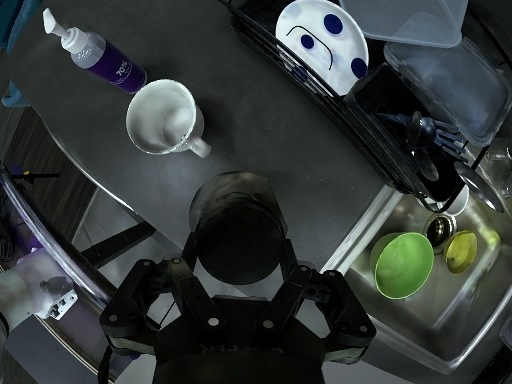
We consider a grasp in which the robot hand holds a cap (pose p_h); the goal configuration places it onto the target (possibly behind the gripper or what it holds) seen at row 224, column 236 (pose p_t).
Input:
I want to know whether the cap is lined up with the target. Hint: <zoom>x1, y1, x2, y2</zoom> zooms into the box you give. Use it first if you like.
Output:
<zoom>160, 170, 310, 320</zoom>
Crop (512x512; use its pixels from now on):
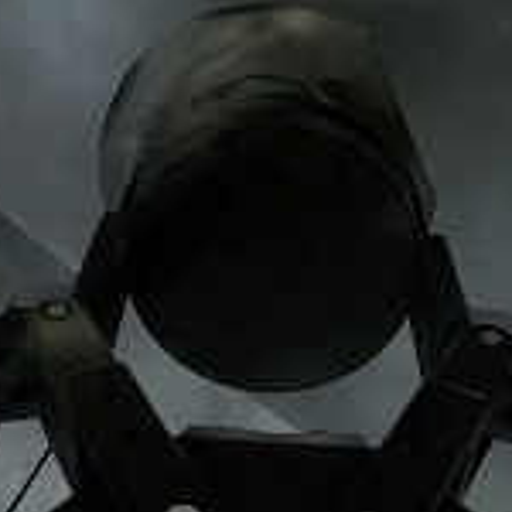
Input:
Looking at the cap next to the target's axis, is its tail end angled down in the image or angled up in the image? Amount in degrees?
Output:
8° down
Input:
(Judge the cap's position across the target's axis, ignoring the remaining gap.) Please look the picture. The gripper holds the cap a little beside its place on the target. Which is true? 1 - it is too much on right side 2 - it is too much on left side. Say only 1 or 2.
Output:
1
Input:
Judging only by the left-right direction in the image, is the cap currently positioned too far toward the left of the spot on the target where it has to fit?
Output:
No
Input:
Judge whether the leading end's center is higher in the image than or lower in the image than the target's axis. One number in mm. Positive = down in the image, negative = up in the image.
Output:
4.0
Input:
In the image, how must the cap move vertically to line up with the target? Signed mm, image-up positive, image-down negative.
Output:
+4.0 mm
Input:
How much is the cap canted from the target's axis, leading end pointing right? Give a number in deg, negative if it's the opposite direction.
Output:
-4
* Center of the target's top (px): [261, 187]
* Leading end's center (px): [271, 238]
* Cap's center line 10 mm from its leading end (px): [271, 256]
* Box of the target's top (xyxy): [153, 79, 371, 292]
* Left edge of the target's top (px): [152, 185]
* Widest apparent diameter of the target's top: 220 px
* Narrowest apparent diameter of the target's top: 209 px
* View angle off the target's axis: 14°
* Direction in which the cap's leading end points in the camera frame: [-0.06, -0.22, 0.97]
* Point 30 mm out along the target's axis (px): [249, 213]
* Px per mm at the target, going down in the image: 3.4
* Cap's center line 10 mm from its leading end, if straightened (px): [268, 250]
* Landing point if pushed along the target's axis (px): [283, 201]
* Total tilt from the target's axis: 9°
